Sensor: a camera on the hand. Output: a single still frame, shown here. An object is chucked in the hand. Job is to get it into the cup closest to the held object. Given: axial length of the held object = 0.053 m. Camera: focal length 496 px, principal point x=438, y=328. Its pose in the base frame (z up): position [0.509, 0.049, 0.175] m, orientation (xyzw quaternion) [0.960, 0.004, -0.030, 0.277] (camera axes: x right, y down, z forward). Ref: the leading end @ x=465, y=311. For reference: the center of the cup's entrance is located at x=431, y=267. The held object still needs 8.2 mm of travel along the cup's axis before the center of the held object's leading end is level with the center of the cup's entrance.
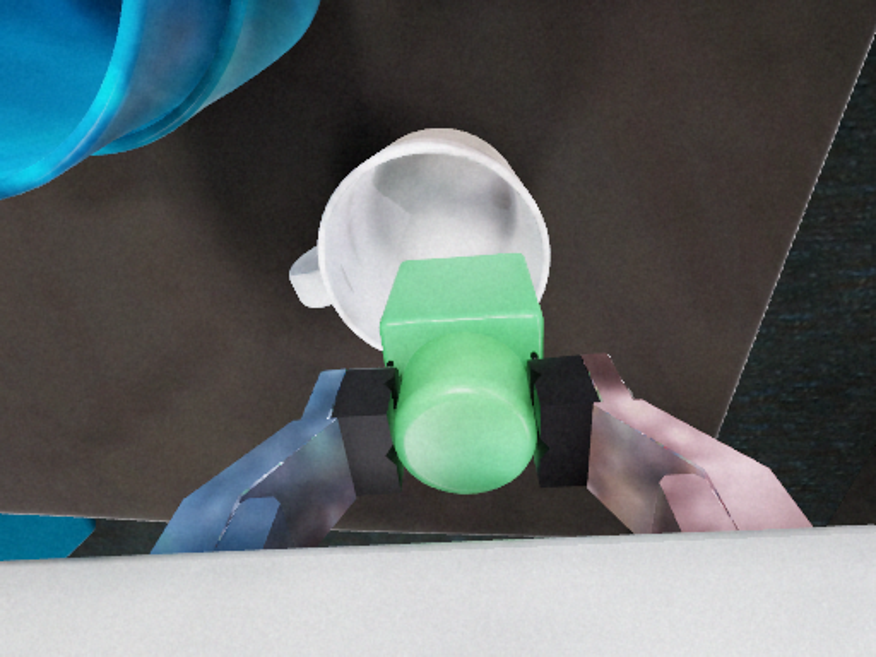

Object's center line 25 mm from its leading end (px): x=464, y=361
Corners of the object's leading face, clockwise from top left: x=398, y=259, x=525, y=250, x=526, y=359, x=413, y=365
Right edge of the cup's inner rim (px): x=541, y=277
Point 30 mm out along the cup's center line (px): x=421, y=325
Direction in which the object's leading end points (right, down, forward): [0.05, -0.46, 0.88]
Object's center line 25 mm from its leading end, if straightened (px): x=463, y=368
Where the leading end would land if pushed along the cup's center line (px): x=465, y=296
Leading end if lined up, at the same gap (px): x=428, y=280

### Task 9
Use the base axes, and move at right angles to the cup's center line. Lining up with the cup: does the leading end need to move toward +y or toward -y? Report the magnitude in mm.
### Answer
8.9 mm +y

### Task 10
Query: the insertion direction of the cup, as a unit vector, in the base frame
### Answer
[0.00, 0.00, -1.00]

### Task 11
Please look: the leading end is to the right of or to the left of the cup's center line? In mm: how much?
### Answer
10.2 mm right

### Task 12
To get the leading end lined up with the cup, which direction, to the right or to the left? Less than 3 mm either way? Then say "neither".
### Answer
Left

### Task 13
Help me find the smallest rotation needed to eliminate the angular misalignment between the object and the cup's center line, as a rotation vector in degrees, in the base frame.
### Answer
[5, 0, 0]

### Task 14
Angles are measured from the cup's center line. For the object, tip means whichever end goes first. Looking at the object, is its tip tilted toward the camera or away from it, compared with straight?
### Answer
away

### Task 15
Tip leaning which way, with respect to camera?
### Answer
Away from the camera.

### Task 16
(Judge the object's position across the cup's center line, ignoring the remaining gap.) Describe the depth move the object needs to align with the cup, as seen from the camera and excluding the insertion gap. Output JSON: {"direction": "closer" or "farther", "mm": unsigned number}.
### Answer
{"direction": "closer", "mm": 8.1}

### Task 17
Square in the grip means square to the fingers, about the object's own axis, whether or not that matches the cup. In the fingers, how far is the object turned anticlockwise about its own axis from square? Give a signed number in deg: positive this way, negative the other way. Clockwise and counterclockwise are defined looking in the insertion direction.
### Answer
0

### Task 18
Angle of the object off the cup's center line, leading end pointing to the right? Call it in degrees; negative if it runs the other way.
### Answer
0

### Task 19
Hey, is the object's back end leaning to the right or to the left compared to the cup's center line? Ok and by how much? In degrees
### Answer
0 degrees
